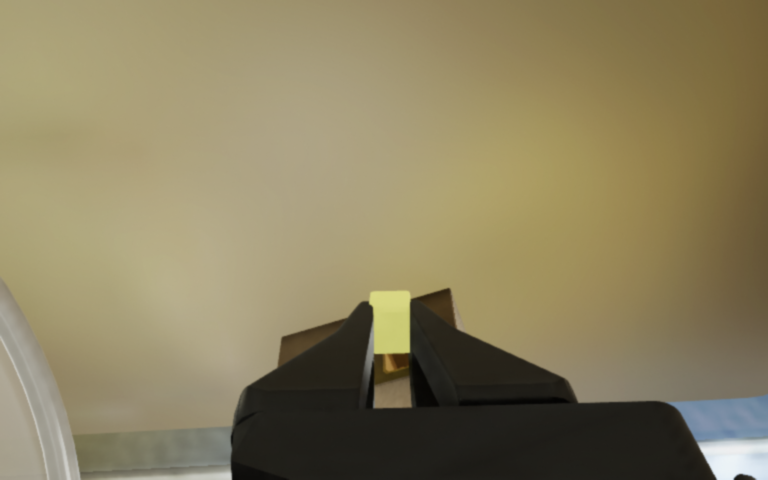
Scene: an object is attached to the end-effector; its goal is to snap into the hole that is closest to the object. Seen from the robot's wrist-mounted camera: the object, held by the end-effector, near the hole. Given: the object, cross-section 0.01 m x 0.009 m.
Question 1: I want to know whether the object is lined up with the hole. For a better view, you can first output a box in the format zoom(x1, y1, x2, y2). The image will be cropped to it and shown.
zoom(320, 250, 490, 420)
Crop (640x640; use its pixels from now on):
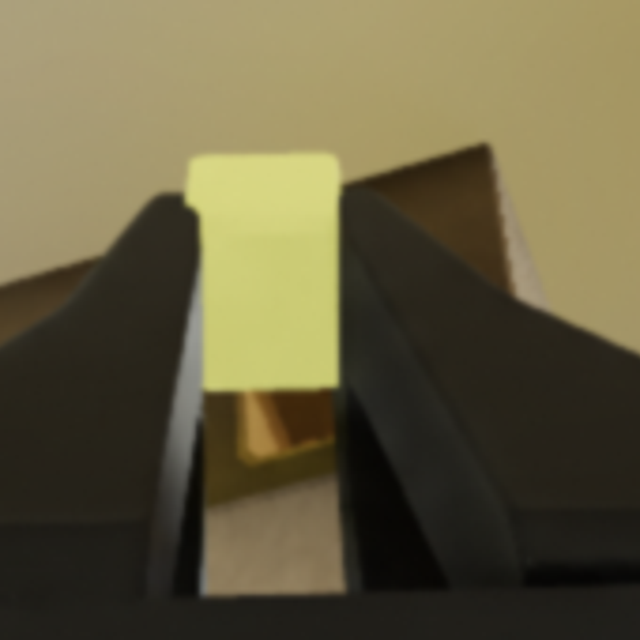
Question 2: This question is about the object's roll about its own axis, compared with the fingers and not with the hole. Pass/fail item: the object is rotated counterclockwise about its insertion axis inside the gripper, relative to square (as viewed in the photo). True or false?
False
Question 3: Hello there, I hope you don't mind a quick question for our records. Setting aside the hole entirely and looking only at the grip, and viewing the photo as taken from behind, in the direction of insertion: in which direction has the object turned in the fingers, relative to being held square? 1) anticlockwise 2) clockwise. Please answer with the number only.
2
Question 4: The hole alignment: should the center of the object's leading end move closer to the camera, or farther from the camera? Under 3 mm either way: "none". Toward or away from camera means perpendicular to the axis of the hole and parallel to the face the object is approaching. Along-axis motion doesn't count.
farther
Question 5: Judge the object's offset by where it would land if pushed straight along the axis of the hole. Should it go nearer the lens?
No
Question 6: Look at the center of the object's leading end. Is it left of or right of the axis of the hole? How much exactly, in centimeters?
left, 0.3 cm
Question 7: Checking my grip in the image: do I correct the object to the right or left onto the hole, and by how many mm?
Right, 3 mm
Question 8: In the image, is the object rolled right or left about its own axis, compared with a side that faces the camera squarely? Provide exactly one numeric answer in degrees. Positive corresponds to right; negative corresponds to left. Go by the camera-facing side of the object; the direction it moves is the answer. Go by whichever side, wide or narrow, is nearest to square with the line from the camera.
-3
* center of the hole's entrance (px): (326, 387)
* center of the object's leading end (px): (271, 357)
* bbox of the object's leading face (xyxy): [193, 315, 345, 400]
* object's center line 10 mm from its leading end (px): (264, 234)
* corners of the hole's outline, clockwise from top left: (244, 362), (401, 317), (412, 414), (248, 460)
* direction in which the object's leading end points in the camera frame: [0.05, 0.87, 0.49]
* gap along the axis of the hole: 0.7 cm
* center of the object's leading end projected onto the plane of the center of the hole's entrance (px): (303, 433)
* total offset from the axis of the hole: 0.5 cm
